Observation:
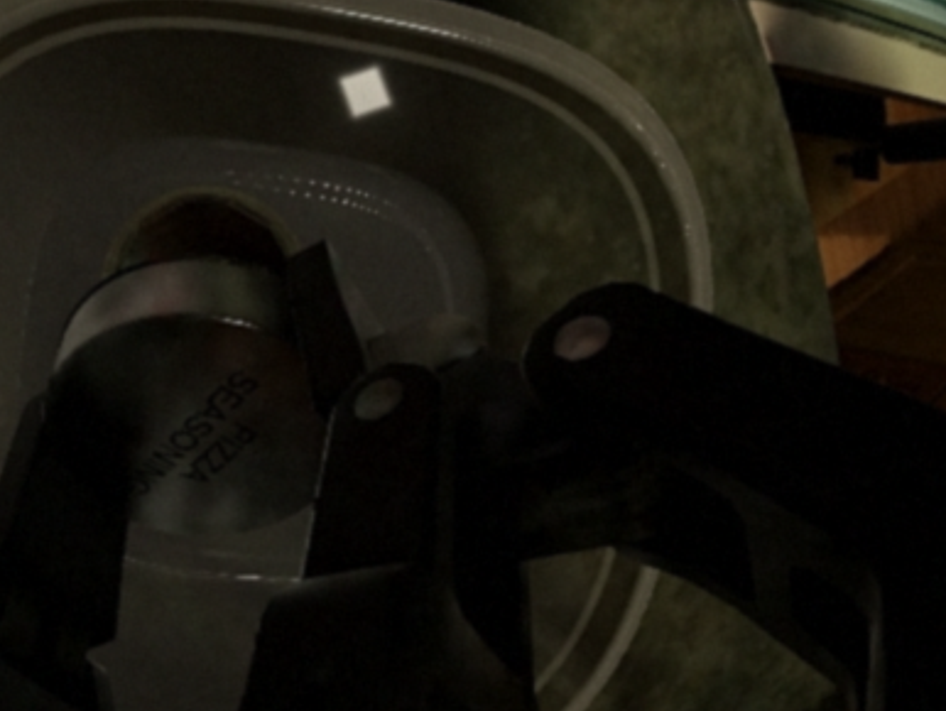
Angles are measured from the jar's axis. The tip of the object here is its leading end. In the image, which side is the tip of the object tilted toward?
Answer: Right

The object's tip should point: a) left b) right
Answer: a

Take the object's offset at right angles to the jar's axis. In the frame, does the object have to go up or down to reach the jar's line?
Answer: It has to go up in the frame.

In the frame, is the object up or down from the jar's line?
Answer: It's down from the line in the frame.

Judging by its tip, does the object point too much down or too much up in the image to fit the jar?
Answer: up

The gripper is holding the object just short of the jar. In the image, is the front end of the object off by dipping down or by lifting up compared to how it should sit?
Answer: up

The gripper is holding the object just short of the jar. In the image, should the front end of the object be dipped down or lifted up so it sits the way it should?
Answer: down

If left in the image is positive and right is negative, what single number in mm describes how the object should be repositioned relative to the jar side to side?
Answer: -1.0 mm

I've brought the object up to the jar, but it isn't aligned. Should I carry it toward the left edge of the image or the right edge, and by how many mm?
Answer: The right edge, 1.0 mm

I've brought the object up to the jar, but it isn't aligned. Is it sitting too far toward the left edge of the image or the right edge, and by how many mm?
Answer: The left edge, 1.0 mm
